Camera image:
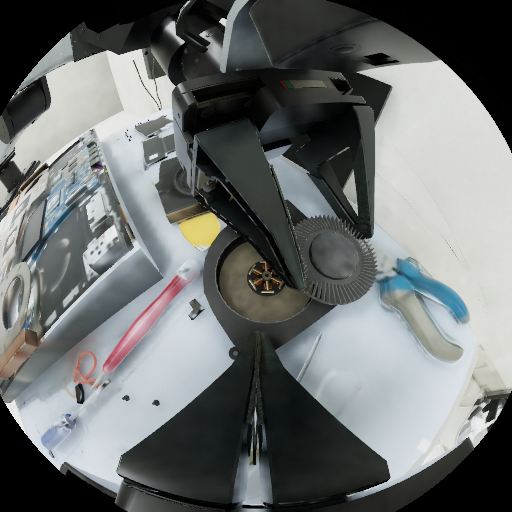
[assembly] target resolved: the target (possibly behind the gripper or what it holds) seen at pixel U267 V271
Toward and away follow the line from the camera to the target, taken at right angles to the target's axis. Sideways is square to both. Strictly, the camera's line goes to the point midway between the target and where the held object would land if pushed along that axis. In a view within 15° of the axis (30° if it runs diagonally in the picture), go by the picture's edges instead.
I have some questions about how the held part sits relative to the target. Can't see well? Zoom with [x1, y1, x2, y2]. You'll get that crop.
[220, 110, 510, 400]
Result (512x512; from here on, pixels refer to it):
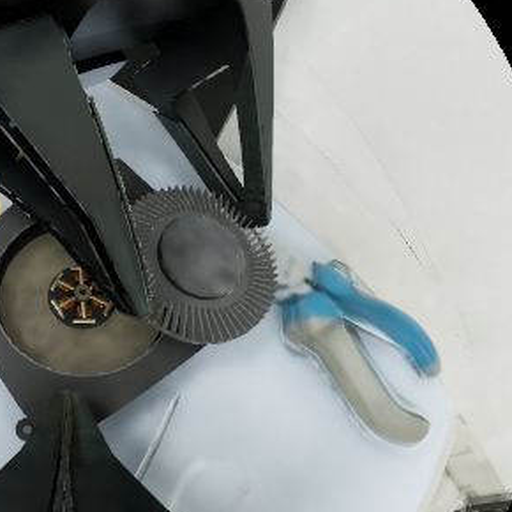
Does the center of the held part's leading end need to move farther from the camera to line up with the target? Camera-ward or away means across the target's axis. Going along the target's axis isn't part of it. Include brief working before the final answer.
Leading end at [198, 260], target at [83, 284]
Gap along the axis ≈ 5.5 mm
Pushed straight in, it lands at [193, 268]
Its miss has a component of 56.6 px farther from the camera
Scale that way ≈ 2.57 px/mm
Offset = 56.6 / 2.57 = 22.0 mm
Answer: no
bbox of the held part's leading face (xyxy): [114, 192, 272, 344]
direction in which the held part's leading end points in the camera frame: [-0.01, 0.49, 0.87]
